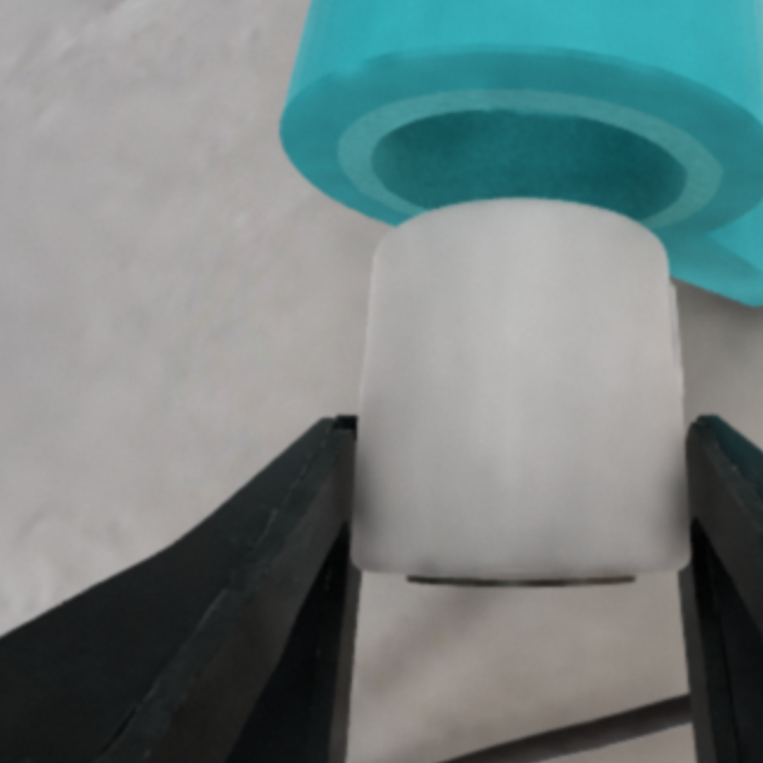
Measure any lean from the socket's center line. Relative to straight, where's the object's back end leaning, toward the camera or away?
It's leaning toward the camera.
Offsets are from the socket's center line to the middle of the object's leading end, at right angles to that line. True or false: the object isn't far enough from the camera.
False
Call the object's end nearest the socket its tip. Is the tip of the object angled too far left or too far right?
Too far left
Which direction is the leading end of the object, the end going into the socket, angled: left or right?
left
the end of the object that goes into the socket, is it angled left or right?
left
